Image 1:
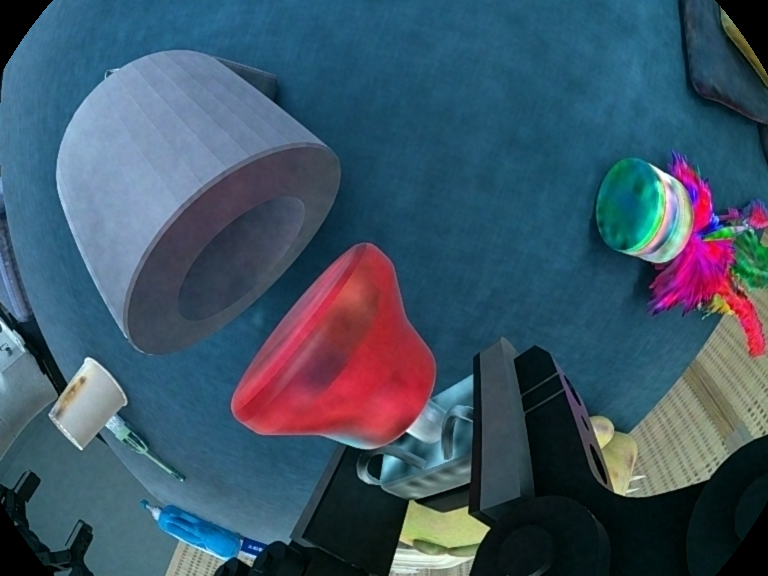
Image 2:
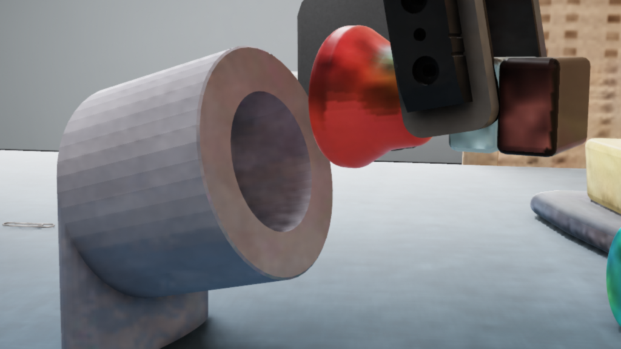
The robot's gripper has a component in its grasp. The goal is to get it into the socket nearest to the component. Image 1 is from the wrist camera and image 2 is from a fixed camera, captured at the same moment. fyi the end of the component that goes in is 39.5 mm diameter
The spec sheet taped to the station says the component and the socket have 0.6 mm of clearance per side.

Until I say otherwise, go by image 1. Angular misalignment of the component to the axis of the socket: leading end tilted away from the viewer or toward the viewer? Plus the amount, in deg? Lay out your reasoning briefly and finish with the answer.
If it were straight, the component would be seen about 82° from end-on
It's seen about 96° from end-on
Its tail end leans 96 - 82 = 14° away from the viewer, so its leading end points toward the viewer
So: Toward, 14°
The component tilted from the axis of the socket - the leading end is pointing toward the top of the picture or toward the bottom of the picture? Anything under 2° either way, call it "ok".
Down
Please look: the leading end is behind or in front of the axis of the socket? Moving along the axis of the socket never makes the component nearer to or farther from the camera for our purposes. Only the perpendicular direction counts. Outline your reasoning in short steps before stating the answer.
Image 1: leading end at (290, 320), socket at (245, 262)
Image 2: leading end at (343, 97), socket at (274, 161)
Let g be the gap along the axis, d the offset away from image 1's camera, and s the offset downward in image 1
s ≈ 1.2 mm
In image 1 it looks 13.0 mm out along the axis: 0.93 g + 0.37 d = 13.0
In image 2 it looks -13.4 mm across the axis (down is positive): 0.75 d - 0.66 s = -13.4
Solving: g = 20.7 mm, d = -16.8 mm
So: In front
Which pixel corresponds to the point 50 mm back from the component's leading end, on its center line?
(463, 444)
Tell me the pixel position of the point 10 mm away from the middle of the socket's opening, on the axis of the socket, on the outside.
(271, 291)
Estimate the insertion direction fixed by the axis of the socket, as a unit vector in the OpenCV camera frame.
[-0.72, -0.70, 0.00]
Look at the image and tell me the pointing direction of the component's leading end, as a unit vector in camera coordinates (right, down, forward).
[-0.72, -0.65, -0.26]
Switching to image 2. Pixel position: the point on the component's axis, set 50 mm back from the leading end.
(516, 102)
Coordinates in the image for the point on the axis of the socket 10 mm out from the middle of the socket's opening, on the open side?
(303, 154)
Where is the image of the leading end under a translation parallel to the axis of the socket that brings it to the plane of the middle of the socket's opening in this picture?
(282, 112)
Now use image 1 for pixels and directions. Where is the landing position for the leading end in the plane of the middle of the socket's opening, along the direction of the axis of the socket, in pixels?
(220, 243)
